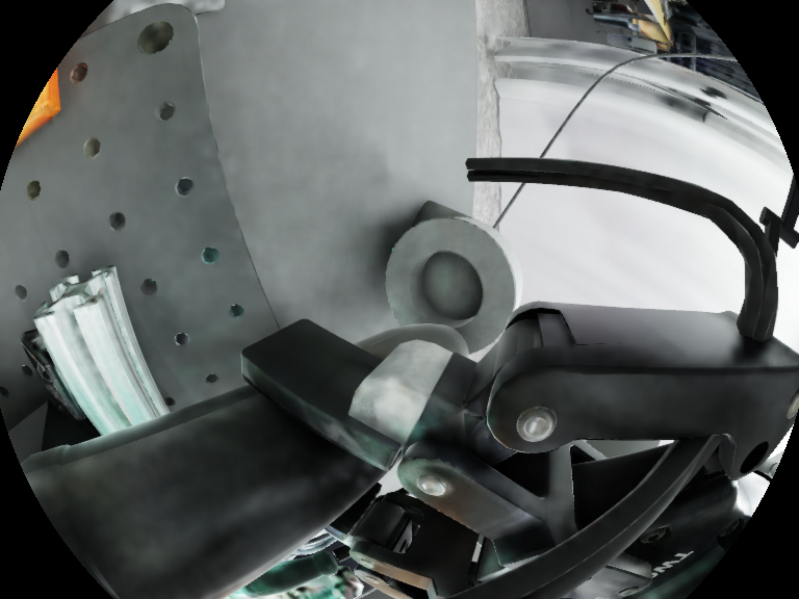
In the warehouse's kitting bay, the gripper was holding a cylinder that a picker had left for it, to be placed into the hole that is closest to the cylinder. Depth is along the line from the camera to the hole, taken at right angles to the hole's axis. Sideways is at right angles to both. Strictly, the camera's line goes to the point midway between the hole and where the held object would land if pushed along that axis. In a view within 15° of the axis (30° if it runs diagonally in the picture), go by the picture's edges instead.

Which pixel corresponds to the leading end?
(444, 350)
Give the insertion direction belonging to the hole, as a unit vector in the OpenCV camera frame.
[0.53, -0.26, 0.80]
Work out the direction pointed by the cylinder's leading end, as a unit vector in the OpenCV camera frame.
[0.55, -0.16, 0.82]
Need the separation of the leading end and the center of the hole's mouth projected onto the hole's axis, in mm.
6 mm
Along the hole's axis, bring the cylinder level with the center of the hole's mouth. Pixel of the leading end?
(449, 345)
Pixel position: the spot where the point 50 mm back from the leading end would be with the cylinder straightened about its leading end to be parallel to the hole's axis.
(382, 409)
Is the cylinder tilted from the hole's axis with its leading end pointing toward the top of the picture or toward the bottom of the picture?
down
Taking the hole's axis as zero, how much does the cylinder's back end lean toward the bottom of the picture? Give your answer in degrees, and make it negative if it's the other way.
-5
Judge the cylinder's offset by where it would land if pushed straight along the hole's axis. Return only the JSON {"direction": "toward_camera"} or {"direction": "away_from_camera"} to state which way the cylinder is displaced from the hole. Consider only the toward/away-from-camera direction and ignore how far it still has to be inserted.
{"direction": "away_from_camera"}
